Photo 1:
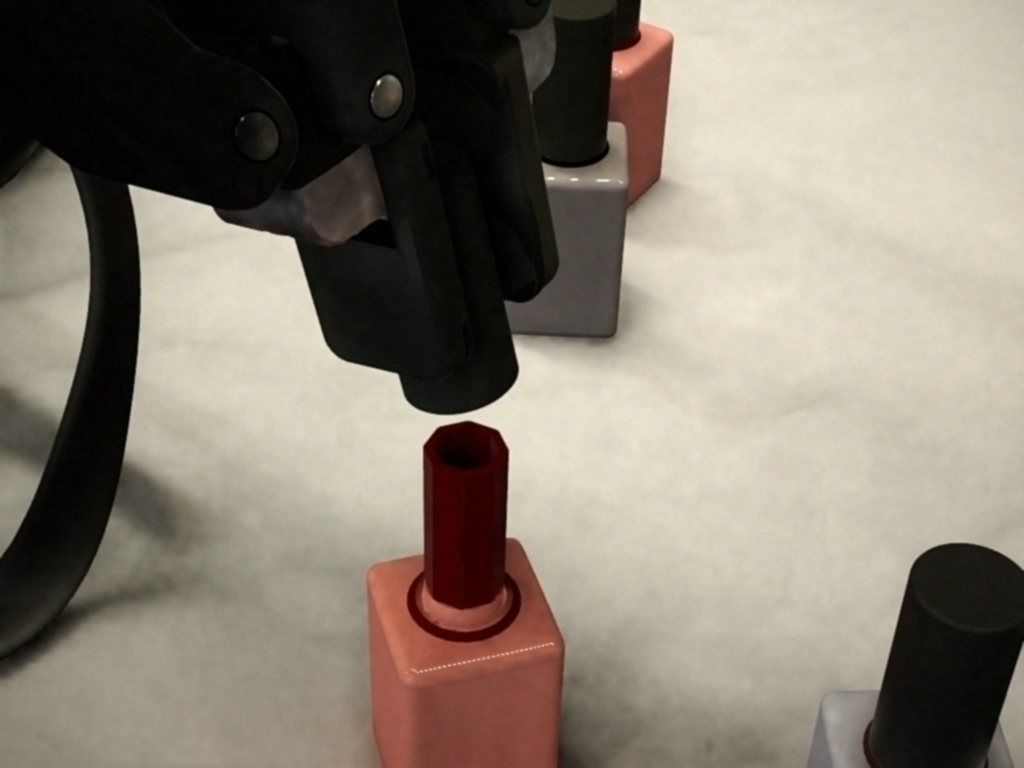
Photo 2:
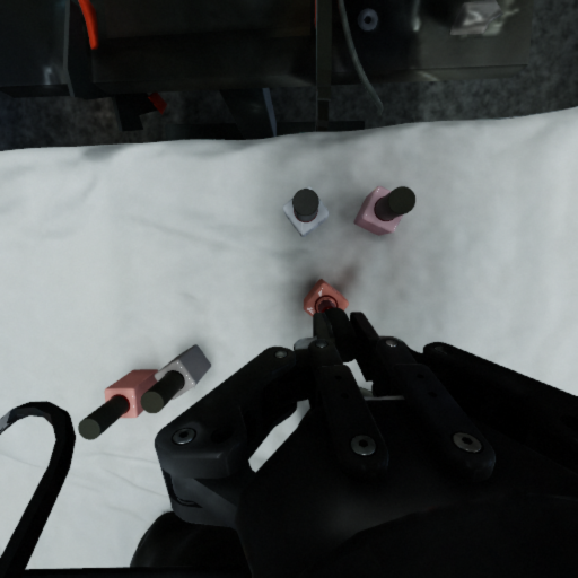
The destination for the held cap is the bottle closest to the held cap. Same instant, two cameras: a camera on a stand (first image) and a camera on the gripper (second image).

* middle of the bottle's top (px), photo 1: [466, 448]
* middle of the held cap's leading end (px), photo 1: [461, 379]
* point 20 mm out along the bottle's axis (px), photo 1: [467, 342]
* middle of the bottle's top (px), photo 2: [329, 315]
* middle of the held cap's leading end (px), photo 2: [334, 319]
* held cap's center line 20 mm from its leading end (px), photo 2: [339, 335]
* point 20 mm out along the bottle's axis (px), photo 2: [332, 322]
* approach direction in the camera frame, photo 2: [0.06, -0.12, 0.99]
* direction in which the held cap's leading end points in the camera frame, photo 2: [-0.02, -0.33, 0.95]
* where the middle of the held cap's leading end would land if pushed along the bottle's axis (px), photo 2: [331, 315]
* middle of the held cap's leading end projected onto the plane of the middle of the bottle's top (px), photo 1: [460, 454]

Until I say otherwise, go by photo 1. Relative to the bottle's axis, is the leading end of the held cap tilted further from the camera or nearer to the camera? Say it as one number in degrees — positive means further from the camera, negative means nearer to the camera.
-4

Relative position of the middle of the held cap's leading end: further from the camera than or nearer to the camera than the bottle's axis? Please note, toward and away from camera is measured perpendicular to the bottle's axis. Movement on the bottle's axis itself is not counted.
nearer

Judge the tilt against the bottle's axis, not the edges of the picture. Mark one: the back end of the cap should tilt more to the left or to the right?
right

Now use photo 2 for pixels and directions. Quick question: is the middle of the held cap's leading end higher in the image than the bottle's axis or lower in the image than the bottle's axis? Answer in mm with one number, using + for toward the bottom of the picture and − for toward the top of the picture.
-0.1

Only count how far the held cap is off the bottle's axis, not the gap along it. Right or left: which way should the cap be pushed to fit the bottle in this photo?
It should be pushed to the left.

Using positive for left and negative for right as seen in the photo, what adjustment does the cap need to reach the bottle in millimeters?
+1.6 mm

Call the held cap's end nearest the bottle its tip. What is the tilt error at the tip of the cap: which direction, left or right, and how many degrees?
Left, 4°

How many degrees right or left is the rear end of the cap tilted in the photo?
4° right.
